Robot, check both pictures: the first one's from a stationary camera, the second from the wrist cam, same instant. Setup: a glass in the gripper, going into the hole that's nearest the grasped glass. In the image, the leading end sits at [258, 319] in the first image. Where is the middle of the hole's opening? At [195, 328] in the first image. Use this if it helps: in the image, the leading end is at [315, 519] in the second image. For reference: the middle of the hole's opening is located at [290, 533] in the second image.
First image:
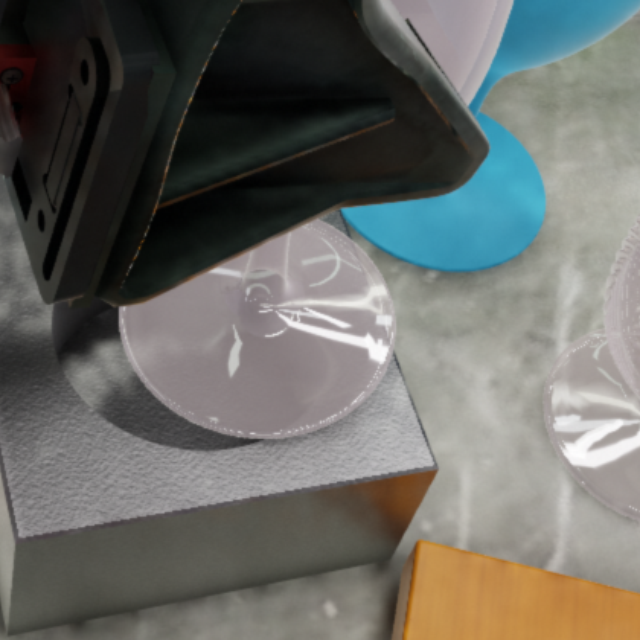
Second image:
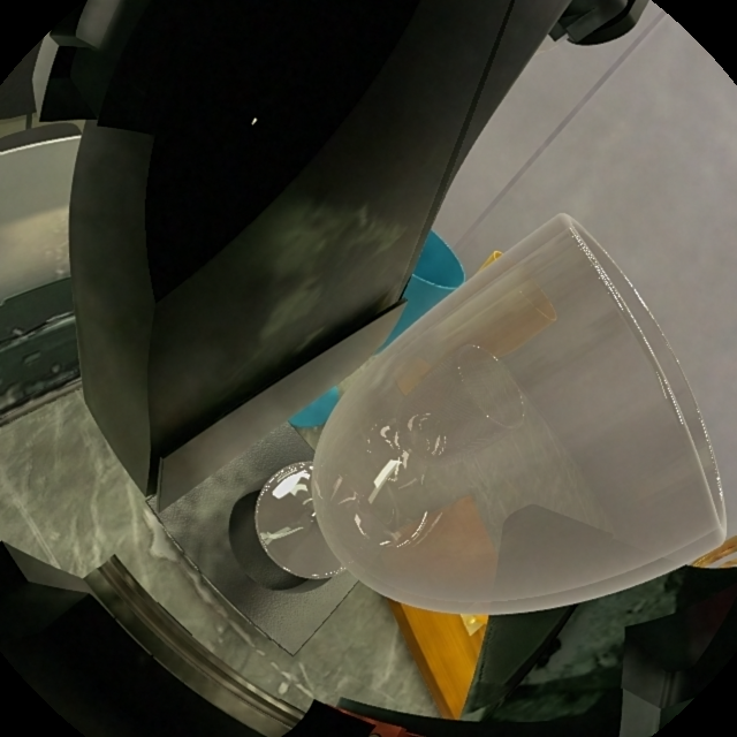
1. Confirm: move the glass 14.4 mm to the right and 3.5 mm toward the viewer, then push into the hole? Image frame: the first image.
Not yet. That move goes the wrong way. Tilt the glass's tail end 4° to the right and 3° away from the viewer, pivoting on its leading end. Move the glass 14.4 mm to the left and 3.5 mm toward the viewer. Then push it straight in.
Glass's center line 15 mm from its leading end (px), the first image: [264, 285]
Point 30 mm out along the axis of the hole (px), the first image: [213, 255]
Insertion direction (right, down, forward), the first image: [-0.24, 0.57, 0.78]
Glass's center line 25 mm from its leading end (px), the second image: [331, 515]
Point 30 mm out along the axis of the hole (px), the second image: [309, 525]
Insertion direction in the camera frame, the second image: [-0.50, 0.55, 0.67]
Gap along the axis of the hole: 5.7 mm
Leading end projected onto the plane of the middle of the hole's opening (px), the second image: [311, 521]
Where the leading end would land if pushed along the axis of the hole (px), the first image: [254, 332]
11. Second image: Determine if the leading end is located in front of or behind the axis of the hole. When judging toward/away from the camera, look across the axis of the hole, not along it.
Behind
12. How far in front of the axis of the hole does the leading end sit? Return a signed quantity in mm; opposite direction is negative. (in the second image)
-14.7
